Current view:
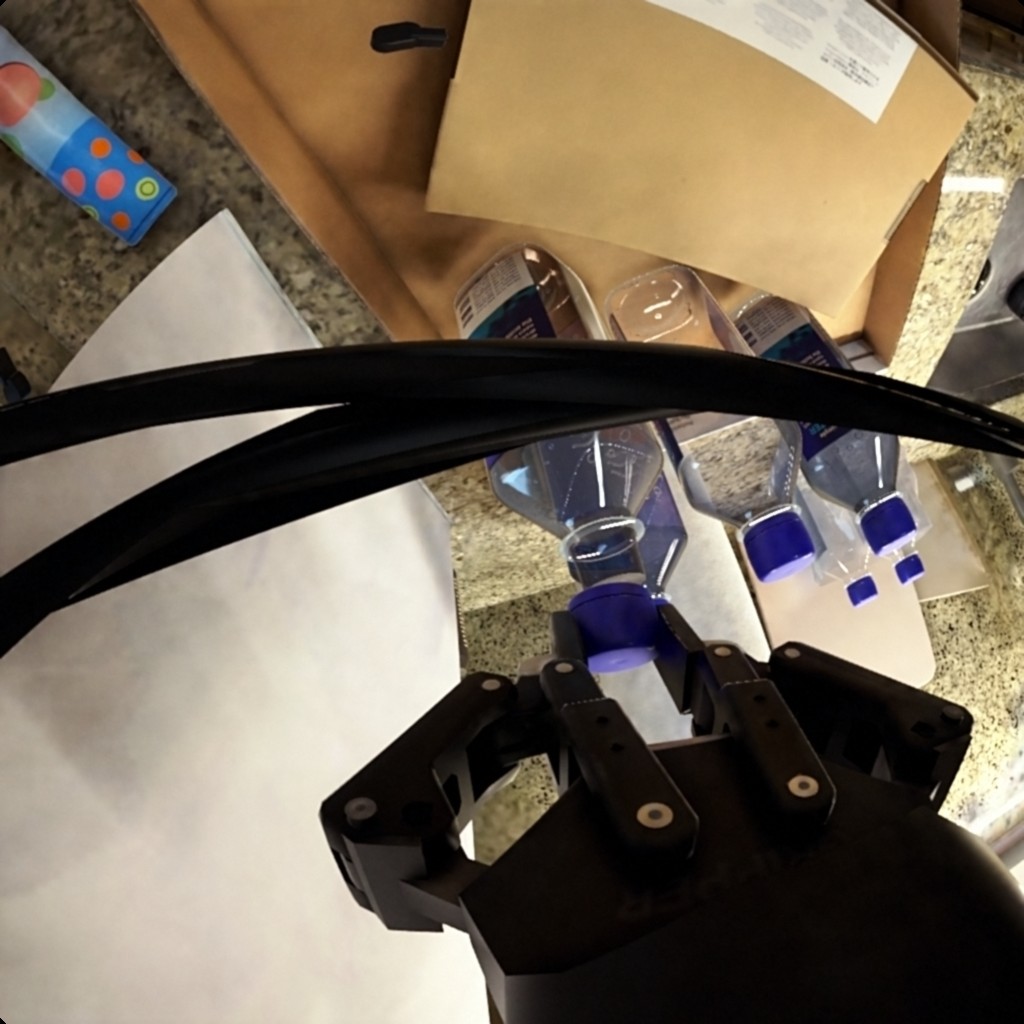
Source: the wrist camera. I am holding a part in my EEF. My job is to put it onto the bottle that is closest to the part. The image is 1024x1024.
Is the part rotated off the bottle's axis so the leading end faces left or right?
Right
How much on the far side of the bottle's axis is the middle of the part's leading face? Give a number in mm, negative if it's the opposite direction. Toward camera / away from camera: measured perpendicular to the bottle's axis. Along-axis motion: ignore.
-6.2
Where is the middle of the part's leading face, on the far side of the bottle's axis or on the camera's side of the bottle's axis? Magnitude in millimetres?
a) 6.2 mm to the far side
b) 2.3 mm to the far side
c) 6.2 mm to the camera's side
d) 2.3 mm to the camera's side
c
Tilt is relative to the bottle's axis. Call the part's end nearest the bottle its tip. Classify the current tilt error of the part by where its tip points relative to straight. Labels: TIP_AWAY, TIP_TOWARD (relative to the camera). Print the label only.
TIP_AWAY
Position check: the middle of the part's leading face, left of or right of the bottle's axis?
Left
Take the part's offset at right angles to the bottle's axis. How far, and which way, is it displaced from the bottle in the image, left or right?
3.5 mm left
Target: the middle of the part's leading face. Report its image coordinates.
(609, 600)
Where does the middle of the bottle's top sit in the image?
(615, 586)
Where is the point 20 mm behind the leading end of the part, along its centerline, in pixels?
(617, 656)
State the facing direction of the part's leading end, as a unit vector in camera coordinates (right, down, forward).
[-0.05, -0.82, 0.57]
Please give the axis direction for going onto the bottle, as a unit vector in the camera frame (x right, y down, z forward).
[-0.19, -0.85, 0.49]
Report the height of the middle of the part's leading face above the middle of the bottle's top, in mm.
6.0 mm
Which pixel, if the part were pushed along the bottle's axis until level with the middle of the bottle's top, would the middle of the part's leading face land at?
(604, 584)
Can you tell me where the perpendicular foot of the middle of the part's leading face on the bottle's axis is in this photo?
(620, 602)
